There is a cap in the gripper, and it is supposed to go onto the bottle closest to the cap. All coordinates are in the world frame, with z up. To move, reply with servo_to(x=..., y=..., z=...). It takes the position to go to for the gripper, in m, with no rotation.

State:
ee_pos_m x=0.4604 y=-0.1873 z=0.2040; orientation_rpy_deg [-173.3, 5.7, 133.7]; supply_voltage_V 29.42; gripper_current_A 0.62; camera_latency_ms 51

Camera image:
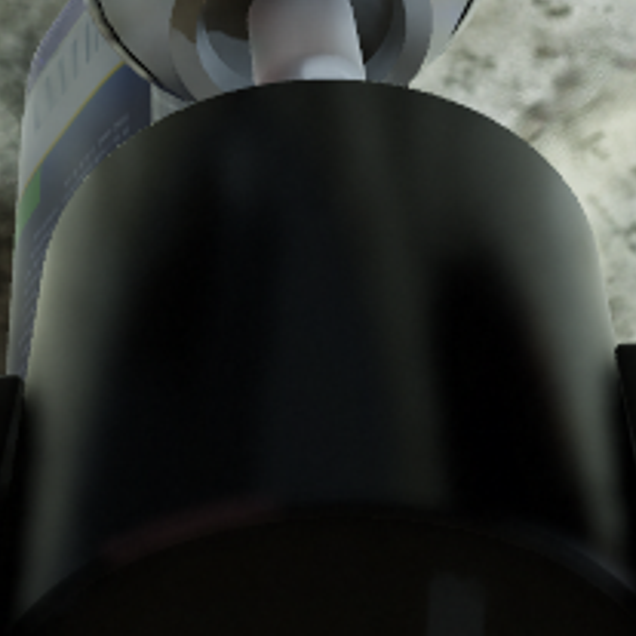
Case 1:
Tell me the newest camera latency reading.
51 ms

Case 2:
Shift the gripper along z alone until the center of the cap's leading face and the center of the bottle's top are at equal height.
servo_to(x=0.4604, y=-0.1873, z=0.1725)
